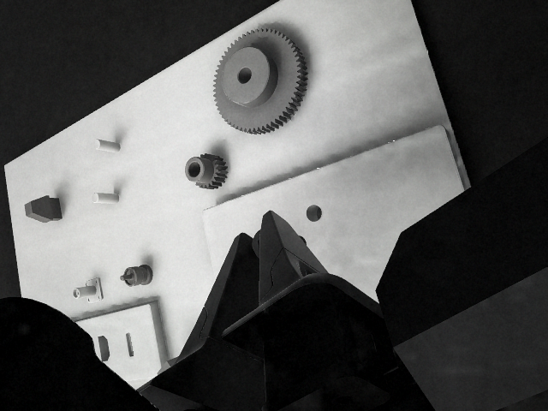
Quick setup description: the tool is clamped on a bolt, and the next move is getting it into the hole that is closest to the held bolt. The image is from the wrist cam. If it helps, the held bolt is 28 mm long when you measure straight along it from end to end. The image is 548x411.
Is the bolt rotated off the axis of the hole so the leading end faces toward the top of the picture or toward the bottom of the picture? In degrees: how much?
Can't tell exactly from this view: probably between 13 degrees up and 26 degrees down. I'd look again from closer, or from another side.
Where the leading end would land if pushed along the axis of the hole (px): (332, 240)
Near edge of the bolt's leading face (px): (306, 244)
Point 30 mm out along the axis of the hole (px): (288, 212)
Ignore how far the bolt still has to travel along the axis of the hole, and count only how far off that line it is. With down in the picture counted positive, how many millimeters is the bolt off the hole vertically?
15 mm
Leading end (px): (298, 244)
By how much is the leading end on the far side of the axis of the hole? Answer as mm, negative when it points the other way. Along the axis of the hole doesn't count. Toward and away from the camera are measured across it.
-10
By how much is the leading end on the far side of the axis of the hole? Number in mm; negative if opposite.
-10
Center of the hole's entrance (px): (313, 213)
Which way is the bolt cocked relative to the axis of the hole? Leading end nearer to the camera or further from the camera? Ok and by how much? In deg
Hard to tell from this view: probably between 19 degrees nearer and 20 degrees further. A closer look or another angle would help.
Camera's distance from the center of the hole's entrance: 23.1 cm
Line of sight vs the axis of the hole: 24 degrees
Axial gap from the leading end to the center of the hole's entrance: 41 mm
